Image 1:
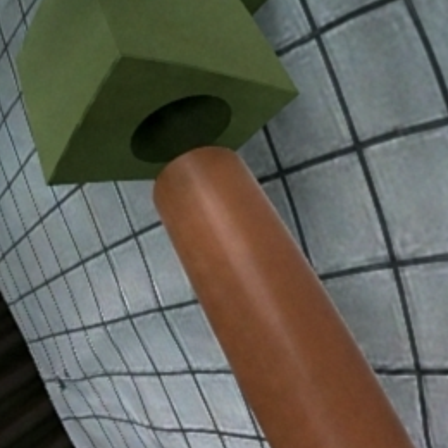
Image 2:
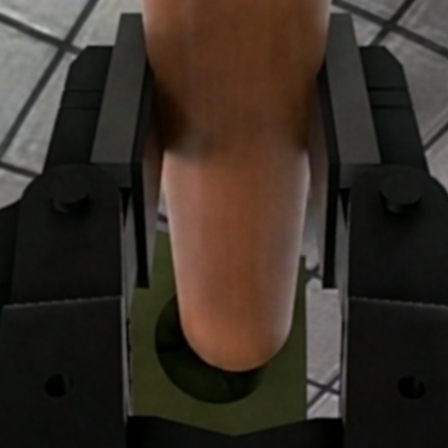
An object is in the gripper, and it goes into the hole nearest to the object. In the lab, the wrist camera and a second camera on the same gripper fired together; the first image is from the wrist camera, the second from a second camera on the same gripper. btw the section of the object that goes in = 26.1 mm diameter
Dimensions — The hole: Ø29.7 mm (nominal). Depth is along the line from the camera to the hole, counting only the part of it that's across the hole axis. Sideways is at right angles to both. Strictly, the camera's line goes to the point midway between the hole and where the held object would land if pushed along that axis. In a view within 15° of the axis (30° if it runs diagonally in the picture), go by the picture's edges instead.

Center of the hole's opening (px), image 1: (181, 131)
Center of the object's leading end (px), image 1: (198, 182)
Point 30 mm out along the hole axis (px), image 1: (221, 218)
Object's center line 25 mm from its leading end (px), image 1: (235, 250)
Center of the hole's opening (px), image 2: (213, 341)
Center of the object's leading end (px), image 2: (236, 313)
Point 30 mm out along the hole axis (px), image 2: (244, 283)
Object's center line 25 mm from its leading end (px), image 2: (236, 276)
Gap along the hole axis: 18 mm
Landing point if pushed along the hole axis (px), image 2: (218, 346)
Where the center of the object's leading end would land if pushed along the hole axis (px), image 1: (176, 133)
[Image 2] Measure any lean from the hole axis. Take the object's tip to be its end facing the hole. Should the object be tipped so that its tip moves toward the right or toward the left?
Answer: Its tip should move toward the left.
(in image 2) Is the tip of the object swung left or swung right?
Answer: It's swung right.
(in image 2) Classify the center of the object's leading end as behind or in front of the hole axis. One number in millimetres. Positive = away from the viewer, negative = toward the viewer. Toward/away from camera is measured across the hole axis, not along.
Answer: 0
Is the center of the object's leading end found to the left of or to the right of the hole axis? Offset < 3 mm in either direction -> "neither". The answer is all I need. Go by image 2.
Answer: neither
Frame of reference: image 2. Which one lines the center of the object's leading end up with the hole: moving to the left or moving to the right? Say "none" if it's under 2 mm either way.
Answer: none
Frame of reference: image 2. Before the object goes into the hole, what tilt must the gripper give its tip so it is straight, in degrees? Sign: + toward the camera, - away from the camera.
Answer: +14°
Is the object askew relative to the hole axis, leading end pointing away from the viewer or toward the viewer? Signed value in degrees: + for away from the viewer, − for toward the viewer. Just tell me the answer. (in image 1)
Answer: 16
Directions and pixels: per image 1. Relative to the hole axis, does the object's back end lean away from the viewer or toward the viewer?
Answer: Toward
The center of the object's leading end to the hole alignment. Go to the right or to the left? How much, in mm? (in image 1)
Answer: 2 mm right
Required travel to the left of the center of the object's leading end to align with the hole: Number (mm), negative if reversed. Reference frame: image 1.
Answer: -2
